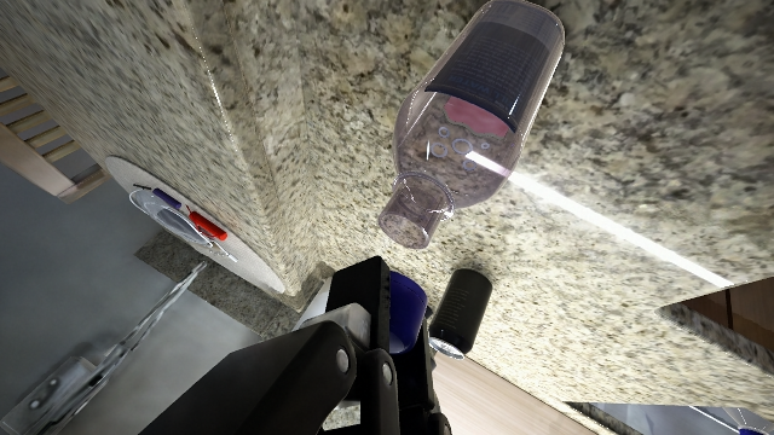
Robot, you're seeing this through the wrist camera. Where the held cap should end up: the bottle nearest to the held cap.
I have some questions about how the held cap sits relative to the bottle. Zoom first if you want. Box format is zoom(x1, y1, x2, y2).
zoom(320, 160, 510, 350)
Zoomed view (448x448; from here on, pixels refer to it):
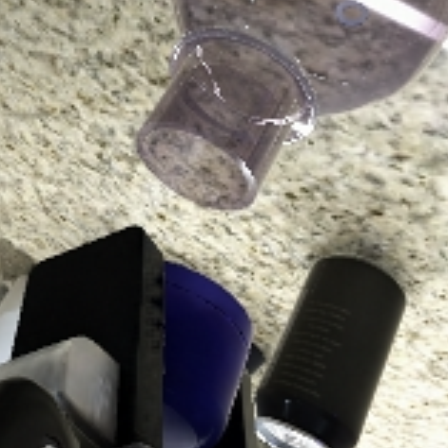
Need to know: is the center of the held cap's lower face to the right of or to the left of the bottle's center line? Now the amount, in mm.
Right, 8.5 mm
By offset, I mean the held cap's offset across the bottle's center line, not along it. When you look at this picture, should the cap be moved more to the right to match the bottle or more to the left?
left
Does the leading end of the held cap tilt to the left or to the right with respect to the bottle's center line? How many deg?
Left, 7°
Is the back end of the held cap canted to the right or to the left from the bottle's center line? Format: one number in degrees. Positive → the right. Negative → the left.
7
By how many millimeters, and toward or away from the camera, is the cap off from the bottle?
3.1 mm away from the camera.
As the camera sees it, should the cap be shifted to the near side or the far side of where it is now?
the near side
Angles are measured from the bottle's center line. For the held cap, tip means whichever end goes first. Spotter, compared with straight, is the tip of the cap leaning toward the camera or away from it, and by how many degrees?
Away from the camera, 12°
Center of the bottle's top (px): [194, 168]
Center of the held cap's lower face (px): [168, 311]
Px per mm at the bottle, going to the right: 5.4
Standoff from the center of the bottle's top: 25.4 mm
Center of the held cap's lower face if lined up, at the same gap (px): [127, 280]
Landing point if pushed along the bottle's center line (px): [230, 197]
